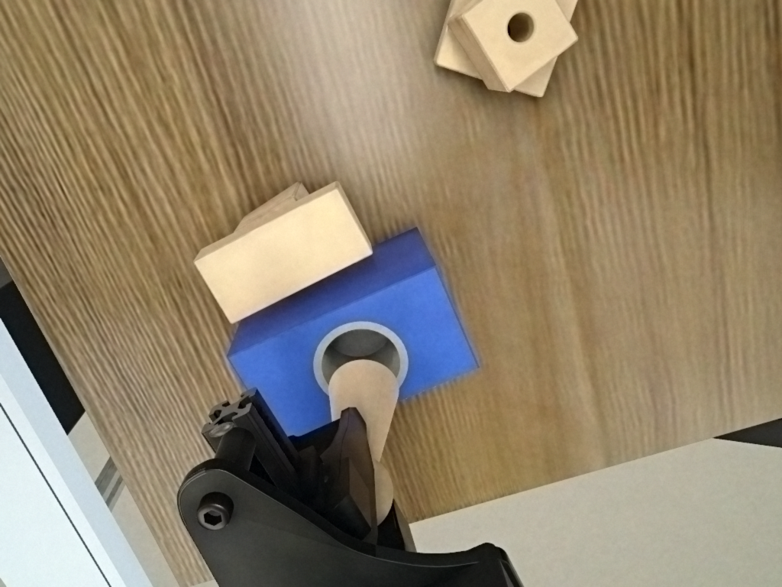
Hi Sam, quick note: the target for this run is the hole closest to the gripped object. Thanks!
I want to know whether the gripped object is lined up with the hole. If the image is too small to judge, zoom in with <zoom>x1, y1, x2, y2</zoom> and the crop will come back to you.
<zoom>300, 290, 470, 460</zoom>
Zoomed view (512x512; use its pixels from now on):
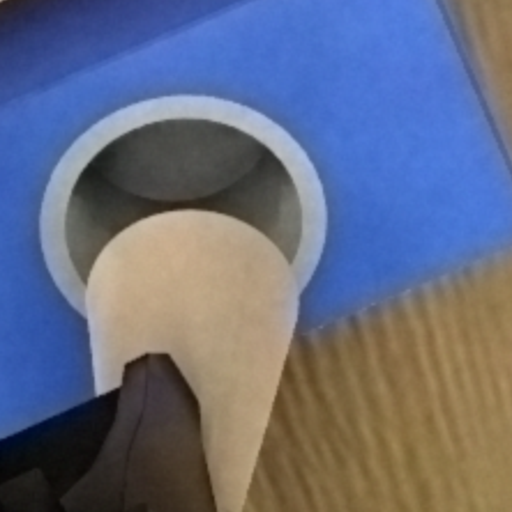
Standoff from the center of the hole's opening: 17.4 mm
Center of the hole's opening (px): (184, 226)
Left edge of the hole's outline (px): (65, 236)
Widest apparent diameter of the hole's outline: 238 px
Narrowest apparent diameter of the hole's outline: 209 px
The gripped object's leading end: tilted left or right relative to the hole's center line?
Right
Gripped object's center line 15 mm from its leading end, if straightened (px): (198, 369)
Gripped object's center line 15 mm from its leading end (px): (186, 376)
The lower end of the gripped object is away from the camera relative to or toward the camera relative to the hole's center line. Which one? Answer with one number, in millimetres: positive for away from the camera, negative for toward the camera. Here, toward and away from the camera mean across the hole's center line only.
0.4
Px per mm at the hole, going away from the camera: 7.2
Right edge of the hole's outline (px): (302, 216)
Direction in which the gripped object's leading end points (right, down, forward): [0.00, -0.41, 0.91]
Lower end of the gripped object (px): (192, 299)
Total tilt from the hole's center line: 6 degrees
